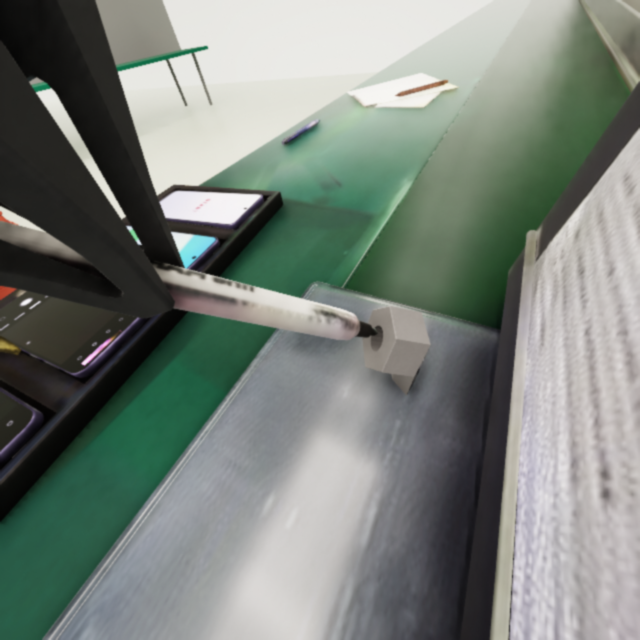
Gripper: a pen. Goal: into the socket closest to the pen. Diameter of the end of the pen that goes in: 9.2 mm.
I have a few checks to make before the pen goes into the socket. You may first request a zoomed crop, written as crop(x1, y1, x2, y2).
crop(320, 270, 420, 370)
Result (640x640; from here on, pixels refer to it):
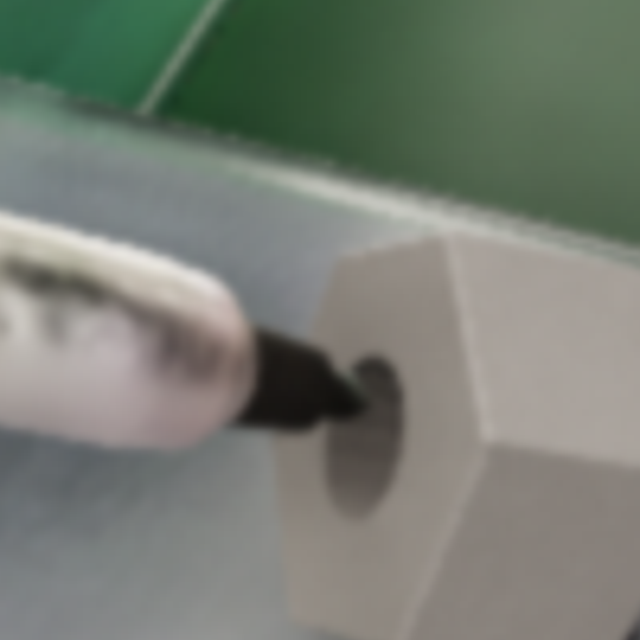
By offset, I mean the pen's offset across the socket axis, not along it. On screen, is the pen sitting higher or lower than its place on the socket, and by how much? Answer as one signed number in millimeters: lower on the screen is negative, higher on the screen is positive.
+3.1 mm
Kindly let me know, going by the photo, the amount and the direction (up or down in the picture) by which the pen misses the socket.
Up, 3.1 mm
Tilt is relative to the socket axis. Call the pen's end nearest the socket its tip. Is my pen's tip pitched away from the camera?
Yes.
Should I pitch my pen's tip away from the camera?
No.
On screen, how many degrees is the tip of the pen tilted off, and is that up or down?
2.1°, down
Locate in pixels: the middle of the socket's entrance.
(362, 437)
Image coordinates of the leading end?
(362, 402)
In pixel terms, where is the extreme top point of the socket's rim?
(376, 353)
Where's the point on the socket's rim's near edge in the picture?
(402, 445)
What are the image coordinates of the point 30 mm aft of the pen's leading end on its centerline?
(78, 338)
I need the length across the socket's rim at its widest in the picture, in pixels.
167 px
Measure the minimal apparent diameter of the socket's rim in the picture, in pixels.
76 px
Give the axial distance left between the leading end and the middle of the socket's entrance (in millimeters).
0.6 mm
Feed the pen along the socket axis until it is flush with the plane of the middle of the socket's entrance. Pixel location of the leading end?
(368, 403)
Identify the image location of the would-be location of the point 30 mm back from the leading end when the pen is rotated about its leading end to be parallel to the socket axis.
(45, 347)
